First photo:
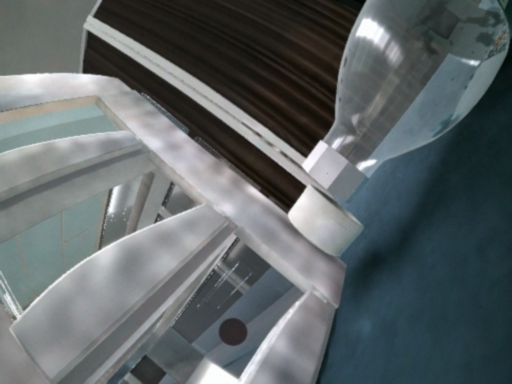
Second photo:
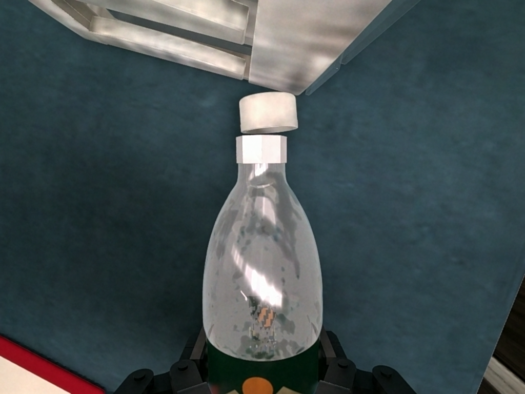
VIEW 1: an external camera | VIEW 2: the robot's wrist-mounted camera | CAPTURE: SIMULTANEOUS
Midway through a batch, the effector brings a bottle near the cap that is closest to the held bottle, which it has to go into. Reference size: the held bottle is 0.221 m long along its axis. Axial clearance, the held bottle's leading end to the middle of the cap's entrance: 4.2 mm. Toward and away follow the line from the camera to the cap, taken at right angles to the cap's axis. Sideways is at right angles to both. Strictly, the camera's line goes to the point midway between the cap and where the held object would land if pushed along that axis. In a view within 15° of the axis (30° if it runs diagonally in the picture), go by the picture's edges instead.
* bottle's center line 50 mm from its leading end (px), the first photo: (394, 93)
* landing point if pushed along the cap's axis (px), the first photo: (319, 192)
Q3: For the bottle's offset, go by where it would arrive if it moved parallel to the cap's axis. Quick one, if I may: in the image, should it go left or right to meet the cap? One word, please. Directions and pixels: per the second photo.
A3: right
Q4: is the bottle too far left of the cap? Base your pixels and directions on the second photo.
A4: yes
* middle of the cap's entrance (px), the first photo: (337, 205)
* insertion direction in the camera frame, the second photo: [-0.08, -0.99, -0.12]
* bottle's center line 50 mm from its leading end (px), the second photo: (262, 228)
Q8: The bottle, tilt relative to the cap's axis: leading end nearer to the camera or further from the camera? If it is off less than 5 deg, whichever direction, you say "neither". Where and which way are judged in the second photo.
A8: neither
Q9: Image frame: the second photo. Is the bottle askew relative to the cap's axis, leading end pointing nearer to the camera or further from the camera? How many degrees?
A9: nearer, 1 deg
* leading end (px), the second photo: (261, 136)
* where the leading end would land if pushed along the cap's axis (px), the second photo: (260, 128)
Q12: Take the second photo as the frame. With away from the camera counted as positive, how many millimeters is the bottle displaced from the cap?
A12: -10.5 mm
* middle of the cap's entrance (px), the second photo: (269, 130)
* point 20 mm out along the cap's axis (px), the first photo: (364, 170)
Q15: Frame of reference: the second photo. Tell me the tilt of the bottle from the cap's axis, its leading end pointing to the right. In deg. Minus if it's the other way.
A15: +4
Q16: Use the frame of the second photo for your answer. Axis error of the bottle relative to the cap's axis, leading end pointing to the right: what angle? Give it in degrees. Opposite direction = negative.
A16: +4
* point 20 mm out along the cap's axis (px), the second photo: (272, 165)
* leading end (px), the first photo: (325, 184)
